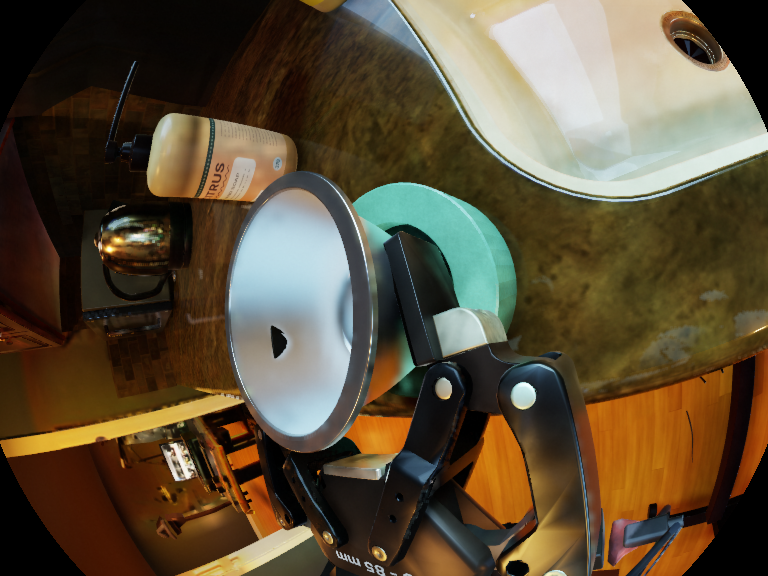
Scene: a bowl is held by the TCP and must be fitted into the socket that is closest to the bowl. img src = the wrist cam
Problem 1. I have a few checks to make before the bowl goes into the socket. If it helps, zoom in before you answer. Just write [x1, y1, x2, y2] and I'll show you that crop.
[160, 130, 520, 490]
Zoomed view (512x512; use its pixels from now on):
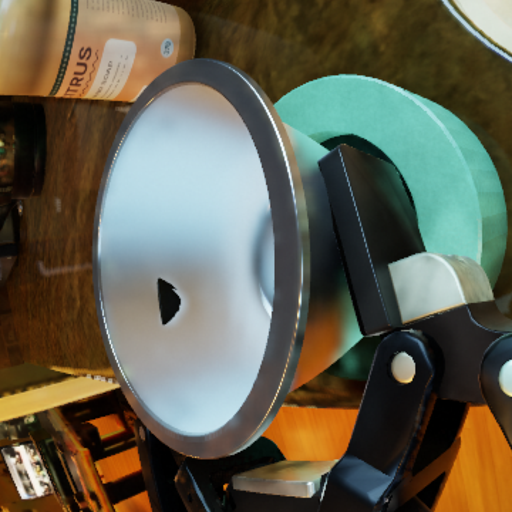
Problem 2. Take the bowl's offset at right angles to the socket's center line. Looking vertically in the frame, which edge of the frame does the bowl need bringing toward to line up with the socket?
The top edge
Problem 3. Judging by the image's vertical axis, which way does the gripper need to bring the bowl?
Up
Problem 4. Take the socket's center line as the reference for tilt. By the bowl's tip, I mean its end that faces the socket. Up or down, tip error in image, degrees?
Down 8°
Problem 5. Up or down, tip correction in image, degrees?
Up 8°
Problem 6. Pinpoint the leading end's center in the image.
(317, 257)
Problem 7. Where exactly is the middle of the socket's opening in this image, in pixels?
(326, 232)
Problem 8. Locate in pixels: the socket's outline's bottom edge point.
(346, 330)
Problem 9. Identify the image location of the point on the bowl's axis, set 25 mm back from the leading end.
(259, 258)
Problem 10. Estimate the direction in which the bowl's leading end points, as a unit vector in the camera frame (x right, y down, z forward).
[0.64, 0.05, 0.77]
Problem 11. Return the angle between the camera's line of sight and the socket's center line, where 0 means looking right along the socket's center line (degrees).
39 degrees
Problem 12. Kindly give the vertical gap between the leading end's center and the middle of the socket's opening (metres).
0.0059 m
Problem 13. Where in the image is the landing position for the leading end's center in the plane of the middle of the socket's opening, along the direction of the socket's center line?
(329, 254)
